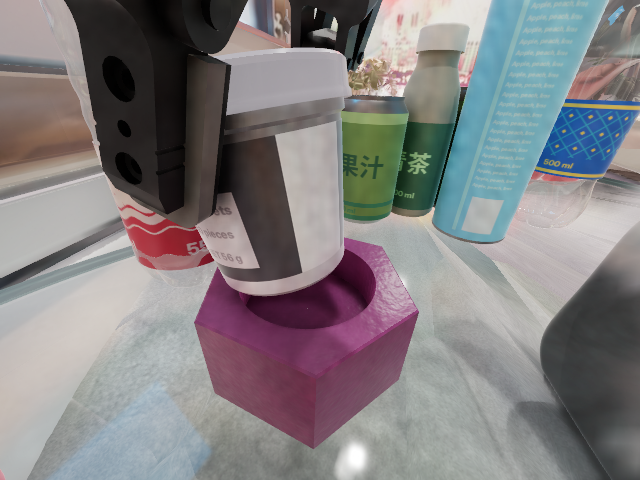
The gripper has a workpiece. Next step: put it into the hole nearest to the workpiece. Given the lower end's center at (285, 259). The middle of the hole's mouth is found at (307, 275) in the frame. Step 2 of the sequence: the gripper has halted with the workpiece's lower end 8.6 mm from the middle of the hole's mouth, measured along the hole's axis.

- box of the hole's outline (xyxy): [237, 241, 376, 329]
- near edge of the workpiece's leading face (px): (282, 296)
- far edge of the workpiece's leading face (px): (287, 235)
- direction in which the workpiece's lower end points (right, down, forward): [0.16, 0.88, 0.44]
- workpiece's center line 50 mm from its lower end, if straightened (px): (280, 138)
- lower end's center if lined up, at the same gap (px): (307, 260)
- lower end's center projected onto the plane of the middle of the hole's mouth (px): (286, 275)

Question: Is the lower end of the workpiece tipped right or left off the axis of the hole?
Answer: right

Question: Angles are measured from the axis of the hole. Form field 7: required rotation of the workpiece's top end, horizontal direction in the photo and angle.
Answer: Right, 11°

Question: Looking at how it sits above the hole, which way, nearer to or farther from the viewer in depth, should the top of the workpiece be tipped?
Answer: Toward the viewer

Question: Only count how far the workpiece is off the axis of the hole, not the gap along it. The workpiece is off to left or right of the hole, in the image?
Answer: Left

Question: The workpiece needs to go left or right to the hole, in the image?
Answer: Right
